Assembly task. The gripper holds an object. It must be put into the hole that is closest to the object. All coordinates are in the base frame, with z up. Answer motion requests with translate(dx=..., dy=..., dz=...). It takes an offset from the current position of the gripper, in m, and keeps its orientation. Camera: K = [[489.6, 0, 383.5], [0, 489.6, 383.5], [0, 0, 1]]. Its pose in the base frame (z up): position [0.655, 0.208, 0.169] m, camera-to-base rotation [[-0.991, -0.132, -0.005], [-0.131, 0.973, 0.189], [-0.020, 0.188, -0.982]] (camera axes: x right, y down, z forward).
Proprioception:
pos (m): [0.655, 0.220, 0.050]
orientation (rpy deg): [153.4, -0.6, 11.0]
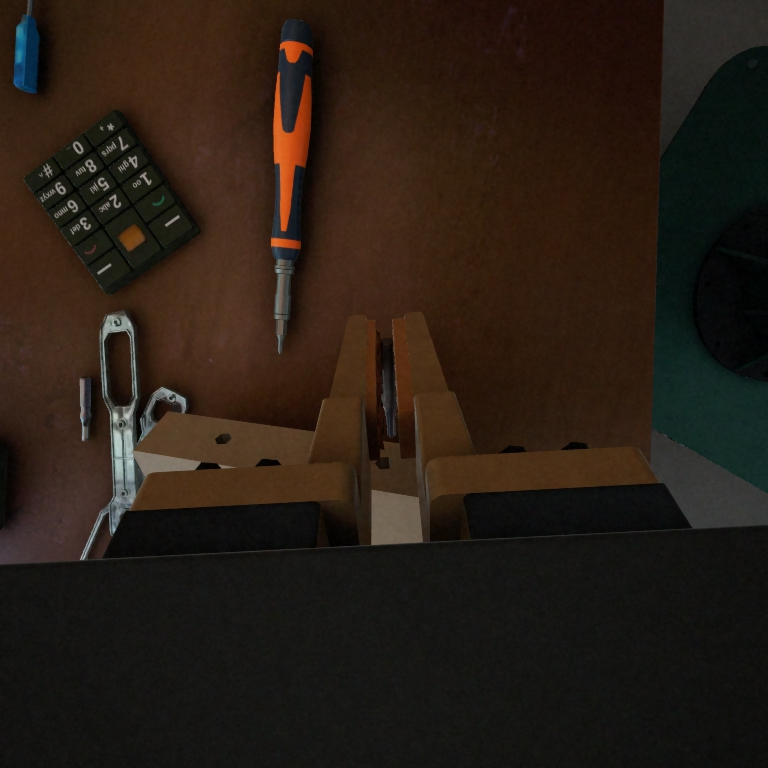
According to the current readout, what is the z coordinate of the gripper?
0.050 m
